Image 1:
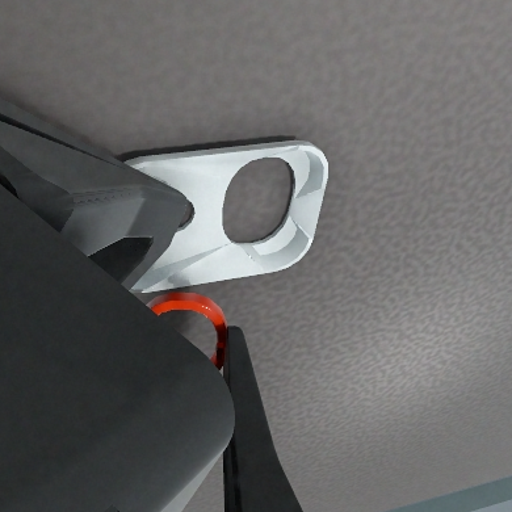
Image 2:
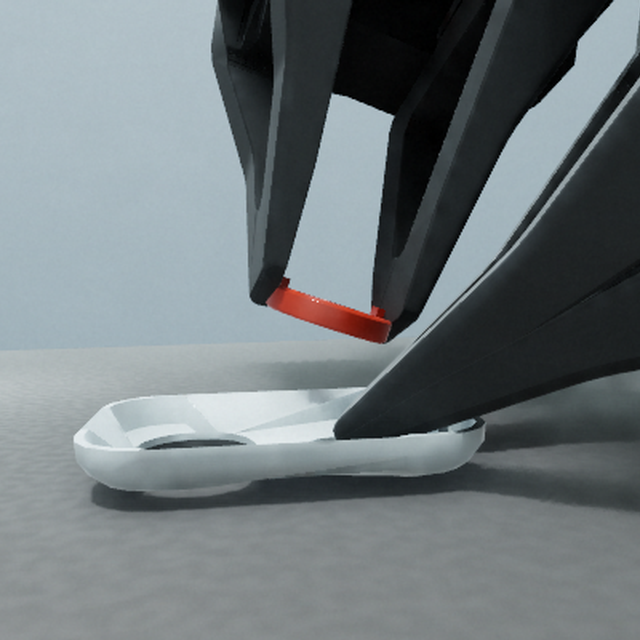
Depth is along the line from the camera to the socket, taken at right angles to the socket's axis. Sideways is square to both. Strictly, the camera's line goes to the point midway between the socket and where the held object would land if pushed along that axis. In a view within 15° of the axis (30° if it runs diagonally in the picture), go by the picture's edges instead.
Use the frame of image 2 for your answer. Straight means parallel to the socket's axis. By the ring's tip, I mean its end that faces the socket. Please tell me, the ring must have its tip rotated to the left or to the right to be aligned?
To the right.
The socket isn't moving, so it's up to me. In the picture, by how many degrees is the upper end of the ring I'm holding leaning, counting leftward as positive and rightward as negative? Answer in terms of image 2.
-18.6°
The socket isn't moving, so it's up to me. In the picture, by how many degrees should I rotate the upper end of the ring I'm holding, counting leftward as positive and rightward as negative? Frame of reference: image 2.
18.6°
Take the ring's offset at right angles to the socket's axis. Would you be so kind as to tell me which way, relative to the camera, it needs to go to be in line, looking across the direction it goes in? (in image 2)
Toward the camera
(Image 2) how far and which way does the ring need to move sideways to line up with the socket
7.5 mm left
